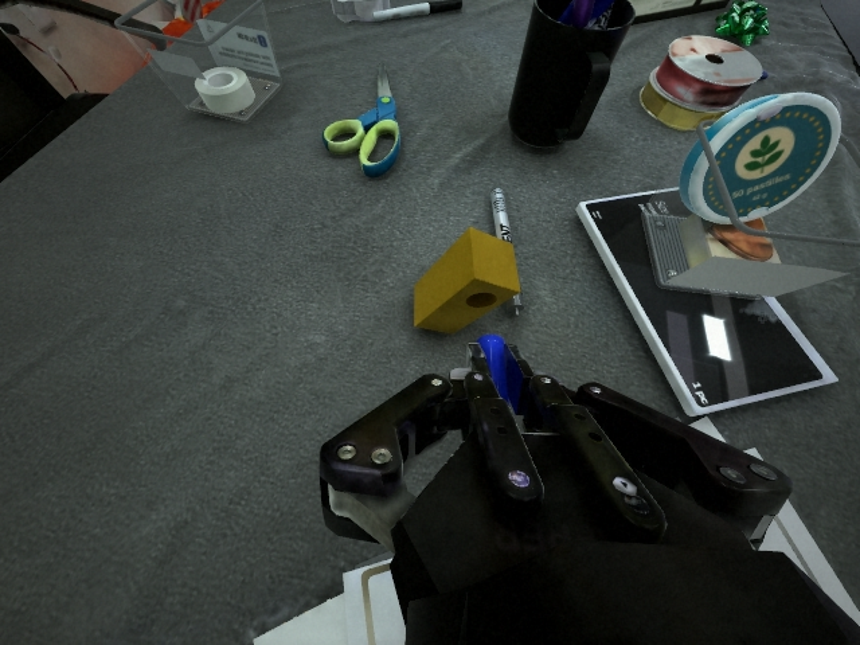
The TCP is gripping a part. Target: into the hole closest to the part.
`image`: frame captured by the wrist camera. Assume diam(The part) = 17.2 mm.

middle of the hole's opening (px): (481, 300)
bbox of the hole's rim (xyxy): [465, 292, 496, 307]
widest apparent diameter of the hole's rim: 31 px
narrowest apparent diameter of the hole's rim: 14 px
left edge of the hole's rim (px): (465, 302)
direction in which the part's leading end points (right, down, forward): [0.05, -0.83, 0.55]
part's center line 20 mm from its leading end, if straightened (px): (493, 373)
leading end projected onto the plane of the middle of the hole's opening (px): (486, 305)
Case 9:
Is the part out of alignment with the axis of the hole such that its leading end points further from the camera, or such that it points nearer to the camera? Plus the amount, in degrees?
further, 9.8°
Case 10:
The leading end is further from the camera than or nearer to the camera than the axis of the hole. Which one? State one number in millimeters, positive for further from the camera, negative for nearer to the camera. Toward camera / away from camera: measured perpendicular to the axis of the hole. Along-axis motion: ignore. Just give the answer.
7.3
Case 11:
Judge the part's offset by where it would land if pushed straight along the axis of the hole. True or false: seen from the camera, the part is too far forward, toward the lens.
False
